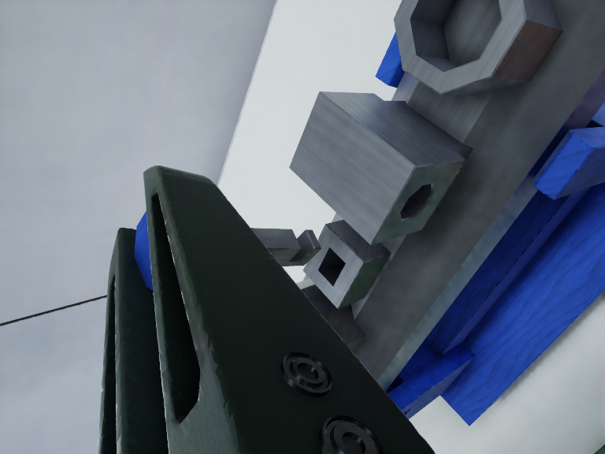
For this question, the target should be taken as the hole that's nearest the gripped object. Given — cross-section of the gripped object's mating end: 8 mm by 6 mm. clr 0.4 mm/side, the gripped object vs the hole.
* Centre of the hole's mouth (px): x=331, y=266
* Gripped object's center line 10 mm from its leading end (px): x=278, y=247
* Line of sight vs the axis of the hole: 45°
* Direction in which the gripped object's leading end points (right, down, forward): [0.73, 0.03, 0.68]
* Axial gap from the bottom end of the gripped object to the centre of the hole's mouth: 9.4 mm
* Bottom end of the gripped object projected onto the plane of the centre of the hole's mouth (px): x=333, y=240
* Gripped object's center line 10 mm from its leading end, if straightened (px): x=279, y=255
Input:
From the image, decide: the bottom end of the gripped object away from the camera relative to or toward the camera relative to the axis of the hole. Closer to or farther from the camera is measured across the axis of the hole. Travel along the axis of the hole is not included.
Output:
Toward
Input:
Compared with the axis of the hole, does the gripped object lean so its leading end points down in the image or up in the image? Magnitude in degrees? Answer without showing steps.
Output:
Down, 11°
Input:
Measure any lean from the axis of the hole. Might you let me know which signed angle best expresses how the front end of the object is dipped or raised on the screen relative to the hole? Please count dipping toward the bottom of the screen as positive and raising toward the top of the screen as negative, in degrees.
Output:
+11°
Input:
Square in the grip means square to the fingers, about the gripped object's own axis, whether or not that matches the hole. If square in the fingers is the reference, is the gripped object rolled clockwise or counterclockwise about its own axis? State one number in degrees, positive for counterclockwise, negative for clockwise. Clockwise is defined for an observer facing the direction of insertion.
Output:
-10
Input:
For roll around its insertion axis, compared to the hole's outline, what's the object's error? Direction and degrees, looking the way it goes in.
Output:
Clockwise 15°
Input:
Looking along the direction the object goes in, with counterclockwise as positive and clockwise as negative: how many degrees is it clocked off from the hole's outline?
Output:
-15°
